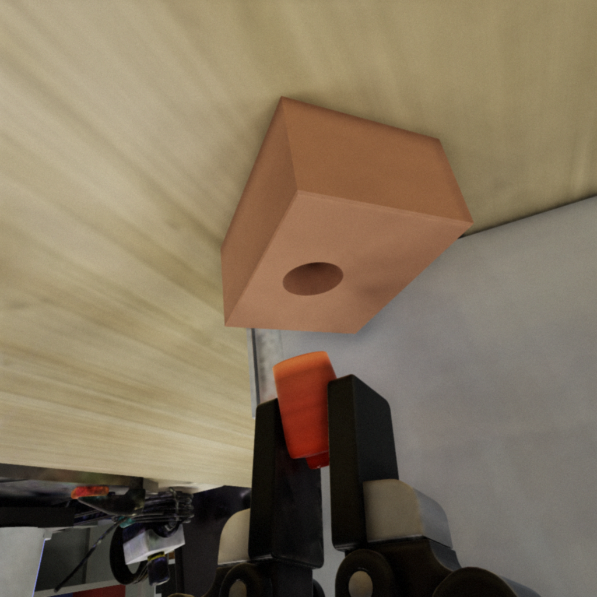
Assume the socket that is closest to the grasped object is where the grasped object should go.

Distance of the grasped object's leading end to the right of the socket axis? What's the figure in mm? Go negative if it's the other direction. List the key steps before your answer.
Leading end at (299, 359), socket at (312, 279)
Gap along the axis ≈ 26.2 mm
Pushed straight in, it lands at (288, 279)
Its miss has a component of 24.5 px to the left
Scale that way ≈ 3.26 px/mm
Offset = 24.5 / 3.26 = 7.5 mm
Answer: -7.5

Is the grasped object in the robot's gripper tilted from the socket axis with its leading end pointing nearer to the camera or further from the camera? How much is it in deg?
13 degrees nearer

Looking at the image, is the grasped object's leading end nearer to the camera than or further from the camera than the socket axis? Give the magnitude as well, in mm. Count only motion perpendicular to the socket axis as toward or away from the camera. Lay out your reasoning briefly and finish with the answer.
Leading end at (299, 359), socket at (312, 279)
Gap along the axis ≈ 26.2 mm
Pushed straight in, it lands at (288, 279)
Its miss has a component of 3.9 px nearer to the camera
Scale that way ≈ 1.71 px/mm
Offset = 3.9 / 1.71 = 2.3 mm
Answer: 2.3 mm nearer

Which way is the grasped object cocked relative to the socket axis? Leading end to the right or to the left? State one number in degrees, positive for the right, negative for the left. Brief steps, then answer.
Leading end at (299, 359)
20 mm back along its center line: (320, 432)
If it were straight, that would be at (309, 432)
The difference has a component of 10.0 px to the right
At about 3.87 px/mm, that's 10.0 / 3.87 = 2.6 mm
Its tail end leans asin(2.6 / 20) = 7° that way, so its leading end points to the left
Answer: -7

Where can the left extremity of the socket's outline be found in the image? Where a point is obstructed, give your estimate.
(282, 284)

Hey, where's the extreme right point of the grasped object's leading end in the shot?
(327, 351)

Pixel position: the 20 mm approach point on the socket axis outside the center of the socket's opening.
(323, 338)

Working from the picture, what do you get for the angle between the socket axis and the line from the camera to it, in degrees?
59

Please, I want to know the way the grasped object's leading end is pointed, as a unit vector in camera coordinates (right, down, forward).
[-0.27, -0.92, 0.28]
